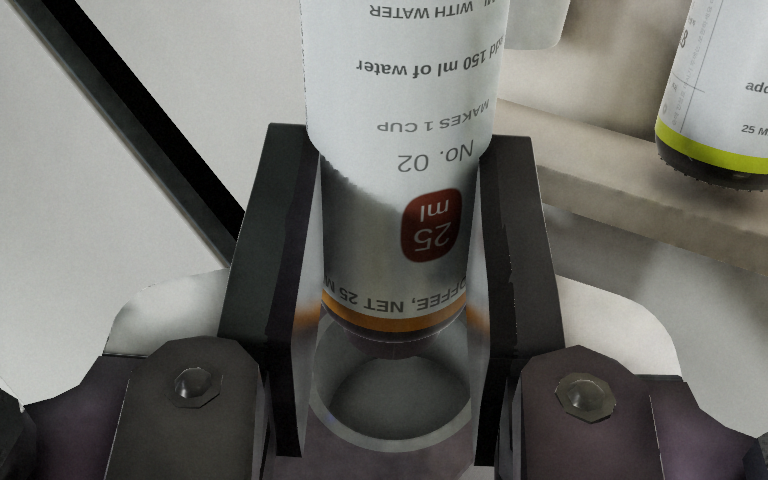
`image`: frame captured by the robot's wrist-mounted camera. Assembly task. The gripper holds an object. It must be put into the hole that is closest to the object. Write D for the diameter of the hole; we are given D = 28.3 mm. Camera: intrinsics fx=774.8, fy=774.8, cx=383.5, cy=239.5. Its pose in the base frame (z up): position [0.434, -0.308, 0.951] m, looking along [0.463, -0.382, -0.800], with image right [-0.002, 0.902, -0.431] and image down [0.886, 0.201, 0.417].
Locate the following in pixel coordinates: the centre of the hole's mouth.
(395, 362)

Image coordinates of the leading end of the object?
(391, 321)

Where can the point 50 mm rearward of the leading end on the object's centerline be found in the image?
(402, 39)

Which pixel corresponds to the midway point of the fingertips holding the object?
(397, 185)

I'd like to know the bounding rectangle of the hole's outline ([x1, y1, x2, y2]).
[313, 294, 478, 440]

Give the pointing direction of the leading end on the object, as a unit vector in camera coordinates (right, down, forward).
[-0.02, 0.75, 0.66]

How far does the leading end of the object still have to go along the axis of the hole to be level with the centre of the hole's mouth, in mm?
10.4 mm

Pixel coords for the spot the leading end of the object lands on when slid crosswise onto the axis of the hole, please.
(392, 330)

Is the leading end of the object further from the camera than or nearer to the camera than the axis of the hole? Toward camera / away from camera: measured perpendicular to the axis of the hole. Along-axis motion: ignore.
Further

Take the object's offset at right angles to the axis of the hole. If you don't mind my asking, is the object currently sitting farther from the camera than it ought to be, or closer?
farther

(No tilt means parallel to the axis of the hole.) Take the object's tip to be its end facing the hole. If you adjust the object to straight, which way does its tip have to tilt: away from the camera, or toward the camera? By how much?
Away from the camera, 9 degrees

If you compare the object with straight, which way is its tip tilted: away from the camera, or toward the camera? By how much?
Toward the camera, 9 degrees

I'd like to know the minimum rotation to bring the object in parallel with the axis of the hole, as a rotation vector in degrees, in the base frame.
[1, 10, -1]

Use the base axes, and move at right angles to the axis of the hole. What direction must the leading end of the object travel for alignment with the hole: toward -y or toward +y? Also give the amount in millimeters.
+y, 0.8 mm

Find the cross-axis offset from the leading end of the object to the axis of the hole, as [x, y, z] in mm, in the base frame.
[0.6, 0.8, 1.3]

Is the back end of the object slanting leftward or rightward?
It slants rightward.

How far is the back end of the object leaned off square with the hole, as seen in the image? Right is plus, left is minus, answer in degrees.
5°

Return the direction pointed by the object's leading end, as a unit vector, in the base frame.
[0.97, -0.12, -0.21]
